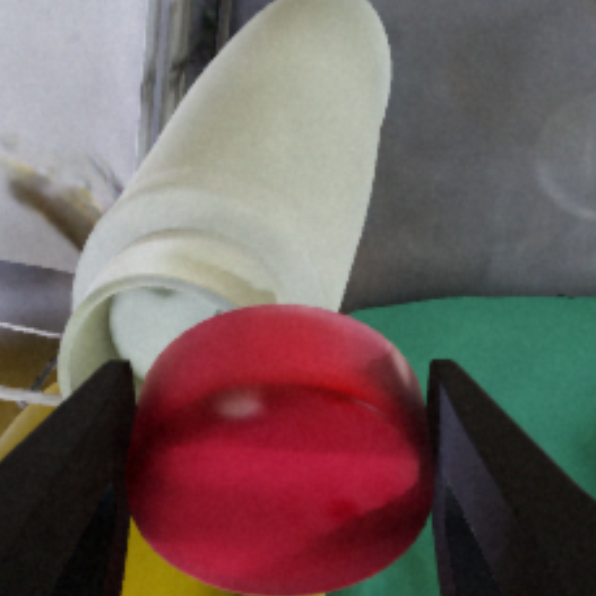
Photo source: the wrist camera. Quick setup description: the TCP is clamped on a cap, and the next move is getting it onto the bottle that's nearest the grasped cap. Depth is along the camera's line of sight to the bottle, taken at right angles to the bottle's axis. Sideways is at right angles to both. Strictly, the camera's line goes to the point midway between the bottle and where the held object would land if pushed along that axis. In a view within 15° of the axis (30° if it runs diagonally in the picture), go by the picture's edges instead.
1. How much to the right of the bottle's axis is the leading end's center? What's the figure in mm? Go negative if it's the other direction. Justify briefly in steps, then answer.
Leading end at (281, 417), bottle at (163, 379)
Gap along the axis ≈ 7.0 mm
Pushed straight on, it lands at (288, 389)
Its miss has a component of 119.7 px to the right
Scale that way ≈ 6.95 px/mm
Offset = 119.7 / 6.95 = 17.2 mm
So: +17.2
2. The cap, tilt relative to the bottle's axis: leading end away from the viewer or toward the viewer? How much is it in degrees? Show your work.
Leading end at (281, 417)
10 mm back along its center line: (280, 477)
If it were straight, that would be at (269, 463)
The difference has a component of 10.4 px away from the viewer
At about 6.91 px/mm, that's 10.4 / 6.91 = 1.5 mm
Its rear end leans asin(1.5 / 10) = 9° that way, so its leading end points toward the viewer
So: 9° toward
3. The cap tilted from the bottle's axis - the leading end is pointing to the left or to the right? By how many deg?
11° left
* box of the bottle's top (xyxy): [55, 274, 275, 477]
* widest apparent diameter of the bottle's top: 225 px
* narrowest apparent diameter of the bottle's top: 194 px
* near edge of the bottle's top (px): (198, 282)
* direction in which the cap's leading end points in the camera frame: [0.00, -0.45, 0.89]
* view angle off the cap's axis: 45°
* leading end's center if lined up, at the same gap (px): (149, 406)
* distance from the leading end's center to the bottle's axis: 18.3 mm
